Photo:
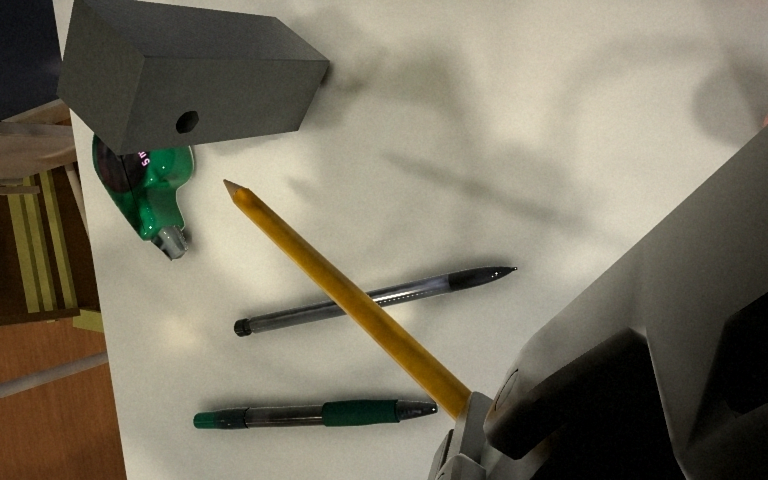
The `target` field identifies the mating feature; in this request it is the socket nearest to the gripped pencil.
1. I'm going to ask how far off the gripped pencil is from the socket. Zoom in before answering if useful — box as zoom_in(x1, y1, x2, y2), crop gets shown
zoom_in(120, 80, 310, 270)
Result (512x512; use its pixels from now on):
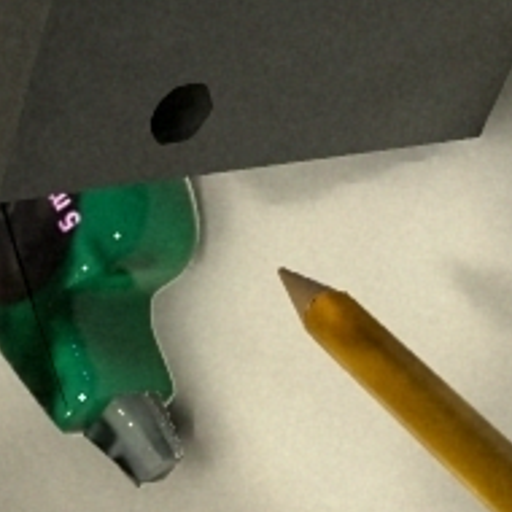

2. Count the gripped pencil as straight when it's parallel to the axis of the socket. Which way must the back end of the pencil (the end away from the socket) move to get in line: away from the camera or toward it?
Away from the camera

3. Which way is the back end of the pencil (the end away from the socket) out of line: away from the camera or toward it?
Toward it

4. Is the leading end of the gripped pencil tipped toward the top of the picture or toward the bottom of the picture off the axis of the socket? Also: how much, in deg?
Down, 1°

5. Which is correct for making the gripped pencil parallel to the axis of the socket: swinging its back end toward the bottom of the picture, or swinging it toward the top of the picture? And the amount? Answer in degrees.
Down, 1°

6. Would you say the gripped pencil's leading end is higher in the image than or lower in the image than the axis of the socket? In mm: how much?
Lower, 6.1 mm

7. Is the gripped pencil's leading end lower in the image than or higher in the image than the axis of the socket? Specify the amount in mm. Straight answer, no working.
Lower, 6.1 mm
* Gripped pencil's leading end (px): [280, 269]
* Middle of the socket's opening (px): [182, 114]
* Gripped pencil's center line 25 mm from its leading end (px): [371, 355]
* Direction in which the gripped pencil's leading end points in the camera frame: [-0.62, -0.48, 0.62]
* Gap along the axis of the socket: 27.6 mm
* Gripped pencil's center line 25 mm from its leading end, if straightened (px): [406, 390]
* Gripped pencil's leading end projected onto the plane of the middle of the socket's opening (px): [149, 145]
